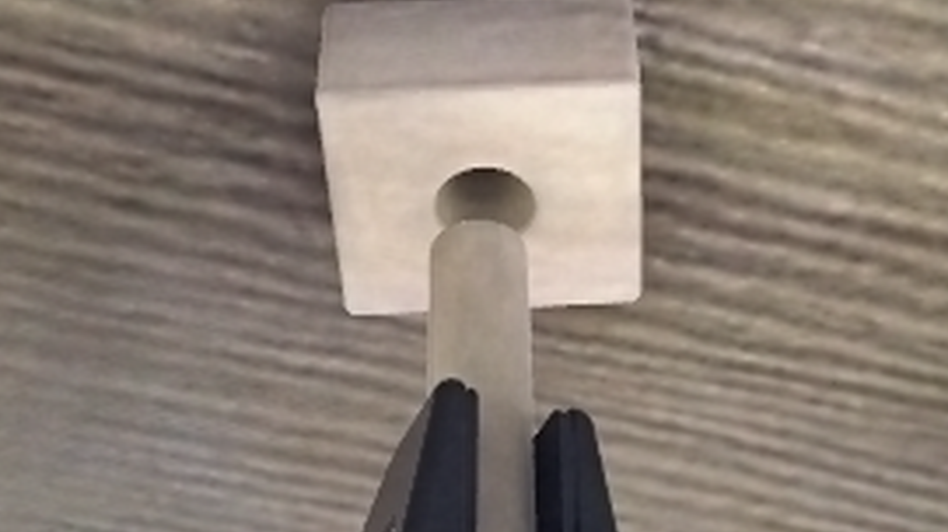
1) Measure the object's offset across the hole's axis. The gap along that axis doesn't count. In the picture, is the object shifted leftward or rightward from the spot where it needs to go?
It's shifted leftward.

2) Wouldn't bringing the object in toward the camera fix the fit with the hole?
No

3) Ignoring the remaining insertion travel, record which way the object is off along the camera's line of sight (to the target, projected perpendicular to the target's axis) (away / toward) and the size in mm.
Toward, 7 mm

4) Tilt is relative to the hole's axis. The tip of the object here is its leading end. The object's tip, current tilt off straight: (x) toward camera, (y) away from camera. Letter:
x

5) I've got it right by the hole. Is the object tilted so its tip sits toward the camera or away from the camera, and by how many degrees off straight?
Tip toward the camera, 5°
